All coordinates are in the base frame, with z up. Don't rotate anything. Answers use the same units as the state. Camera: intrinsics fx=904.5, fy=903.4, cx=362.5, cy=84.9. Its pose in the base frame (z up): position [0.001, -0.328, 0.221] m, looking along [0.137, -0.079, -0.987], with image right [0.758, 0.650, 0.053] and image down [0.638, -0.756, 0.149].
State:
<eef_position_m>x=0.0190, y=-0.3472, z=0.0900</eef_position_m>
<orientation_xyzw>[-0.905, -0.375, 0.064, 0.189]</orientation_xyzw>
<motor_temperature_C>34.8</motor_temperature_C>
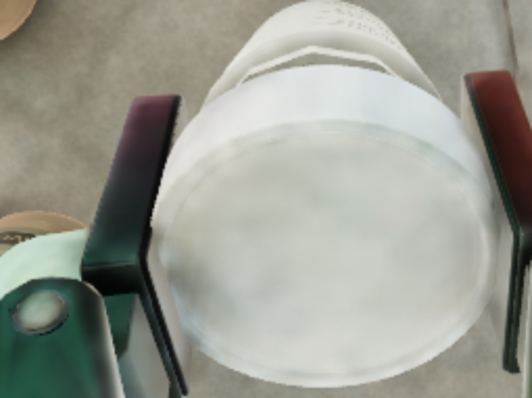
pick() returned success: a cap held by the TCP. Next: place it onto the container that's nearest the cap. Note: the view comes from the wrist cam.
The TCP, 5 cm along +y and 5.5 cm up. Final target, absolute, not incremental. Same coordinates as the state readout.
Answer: x=0.0190, y=-0.2972, z=0.1450

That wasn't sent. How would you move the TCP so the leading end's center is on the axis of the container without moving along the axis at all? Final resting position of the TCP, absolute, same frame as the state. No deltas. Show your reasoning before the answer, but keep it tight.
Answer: Now at x=0.0190, y=-0.3472, z=0.0900
Move by x=-0.0005, y=0.0002, z=0.0000
x: 0.0190 - 0.0005 = 0.0185
y: -0.3472 + 0.0002 = -0.3470
z: 0.0900 + 0.0000 = 0.0900
Answer: x=0.0185, y=-0.3470, z=0.0900
